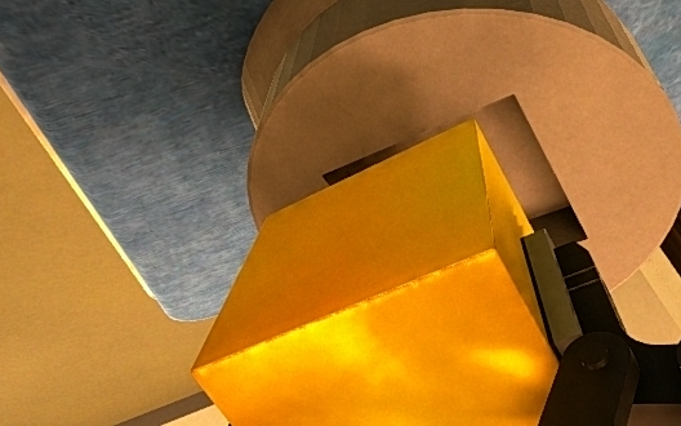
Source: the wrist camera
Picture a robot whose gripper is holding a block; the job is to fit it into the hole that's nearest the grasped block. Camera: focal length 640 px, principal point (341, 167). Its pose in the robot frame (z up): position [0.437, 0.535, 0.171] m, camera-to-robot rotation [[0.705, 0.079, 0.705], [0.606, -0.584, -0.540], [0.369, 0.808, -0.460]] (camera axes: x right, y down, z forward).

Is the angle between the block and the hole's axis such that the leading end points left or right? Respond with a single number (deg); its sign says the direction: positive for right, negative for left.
1
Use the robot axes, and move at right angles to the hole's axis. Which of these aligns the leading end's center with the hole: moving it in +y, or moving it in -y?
+y
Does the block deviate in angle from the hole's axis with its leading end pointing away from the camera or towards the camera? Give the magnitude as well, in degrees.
15° away
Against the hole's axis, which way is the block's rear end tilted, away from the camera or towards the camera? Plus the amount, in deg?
15° towards
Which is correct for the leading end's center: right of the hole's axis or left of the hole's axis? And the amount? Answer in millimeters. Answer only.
13.2 mm left
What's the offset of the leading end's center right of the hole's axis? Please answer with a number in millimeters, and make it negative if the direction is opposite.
-13.2
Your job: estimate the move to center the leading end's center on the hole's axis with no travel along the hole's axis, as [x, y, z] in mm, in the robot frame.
[13.4, 2.7, 8.8]
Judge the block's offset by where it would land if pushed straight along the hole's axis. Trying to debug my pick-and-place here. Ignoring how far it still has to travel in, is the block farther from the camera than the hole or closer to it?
Closer
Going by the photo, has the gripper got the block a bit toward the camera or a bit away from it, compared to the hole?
A bit toward the camera, 9.5 mm.
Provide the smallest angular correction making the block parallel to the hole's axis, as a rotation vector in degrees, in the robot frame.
[8, 12, 5]
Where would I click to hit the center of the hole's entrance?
(457, 207)
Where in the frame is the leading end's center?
(419, 261)
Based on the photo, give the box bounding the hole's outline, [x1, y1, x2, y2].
[321, 93, 588, 294]
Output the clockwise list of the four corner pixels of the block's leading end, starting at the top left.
(266, 215), (473, 116), (573, 306), (375, 377)
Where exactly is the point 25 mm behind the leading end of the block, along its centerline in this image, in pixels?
(417, 310)
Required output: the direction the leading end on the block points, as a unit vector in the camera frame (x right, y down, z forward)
[0.13, -0.41, 0.90]
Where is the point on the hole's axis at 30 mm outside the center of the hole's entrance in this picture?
(463, 271)
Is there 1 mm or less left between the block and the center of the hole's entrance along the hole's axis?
No
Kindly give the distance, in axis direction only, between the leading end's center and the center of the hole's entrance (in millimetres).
33.6
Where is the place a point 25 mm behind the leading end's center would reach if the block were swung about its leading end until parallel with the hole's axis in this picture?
(420, 328)
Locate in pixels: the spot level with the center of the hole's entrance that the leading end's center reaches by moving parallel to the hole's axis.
(418, 189)
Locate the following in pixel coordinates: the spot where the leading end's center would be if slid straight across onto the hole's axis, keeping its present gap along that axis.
(463, 280)
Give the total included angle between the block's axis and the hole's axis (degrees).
15
